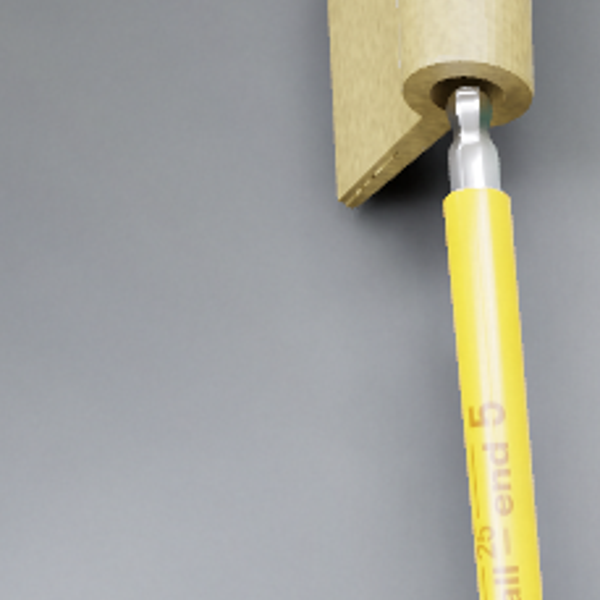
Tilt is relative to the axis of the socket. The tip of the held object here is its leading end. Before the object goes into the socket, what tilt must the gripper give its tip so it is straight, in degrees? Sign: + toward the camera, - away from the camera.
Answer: -3°
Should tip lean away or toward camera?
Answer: away
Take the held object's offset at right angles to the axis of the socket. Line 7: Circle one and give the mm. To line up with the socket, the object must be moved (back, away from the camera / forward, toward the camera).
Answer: Back, away from the camera, 3 mm
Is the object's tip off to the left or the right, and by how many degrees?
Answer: The left, 3°
